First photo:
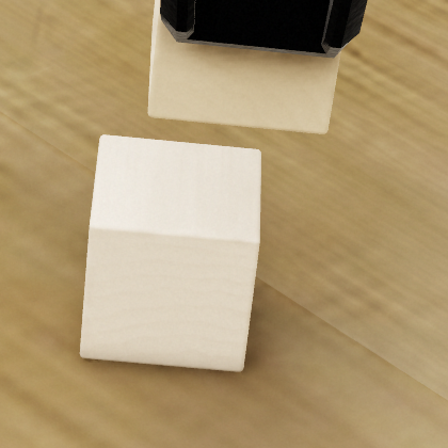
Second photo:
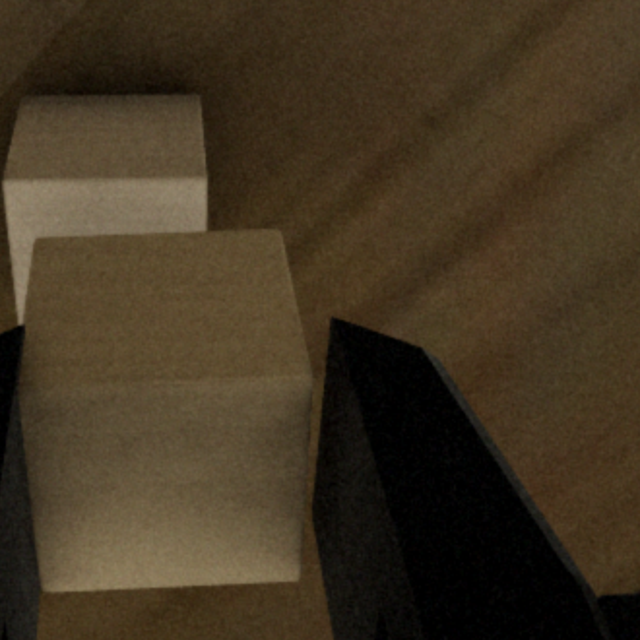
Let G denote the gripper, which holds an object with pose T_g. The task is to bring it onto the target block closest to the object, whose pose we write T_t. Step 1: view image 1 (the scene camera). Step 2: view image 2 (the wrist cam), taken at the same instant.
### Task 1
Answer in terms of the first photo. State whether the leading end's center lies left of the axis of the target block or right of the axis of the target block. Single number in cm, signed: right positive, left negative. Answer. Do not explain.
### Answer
0.78

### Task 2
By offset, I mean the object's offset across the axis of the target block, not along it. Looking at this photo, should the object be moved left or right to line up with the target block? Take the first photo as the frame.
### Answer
It should be moved left.

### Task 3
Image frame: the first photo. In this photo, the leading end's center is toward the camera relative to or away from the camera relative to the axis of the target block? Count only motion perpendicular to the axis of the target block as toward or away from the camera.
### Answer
Toward

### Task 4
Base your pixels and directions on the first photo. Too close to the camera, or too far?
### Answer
Too close.

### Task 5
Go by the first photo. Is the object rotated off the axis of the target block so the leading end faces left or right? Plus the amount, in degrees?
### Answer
1° left
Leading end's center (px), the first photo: (237, 79)
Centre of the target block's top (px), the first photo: (178, 185)
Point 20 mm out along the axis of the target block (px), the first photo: (188, 83)
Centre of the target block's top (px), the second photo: (108, 266)
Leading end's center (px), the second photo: (161, 331)
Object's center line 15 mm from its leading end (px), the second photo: (164, 411)
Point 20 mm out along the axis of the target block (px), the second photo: (103, 351)
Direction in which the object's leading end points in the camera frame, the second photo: [-0.04, -0.58, 0.82]
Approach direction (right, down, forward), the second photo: [-0.02, -0.59, 0.81]
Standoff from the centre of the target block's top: 2.60 cm
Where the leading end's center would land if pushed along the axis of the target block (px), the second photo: (160, 220)
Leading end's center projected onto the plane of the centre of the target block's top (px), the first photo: (221, 214)
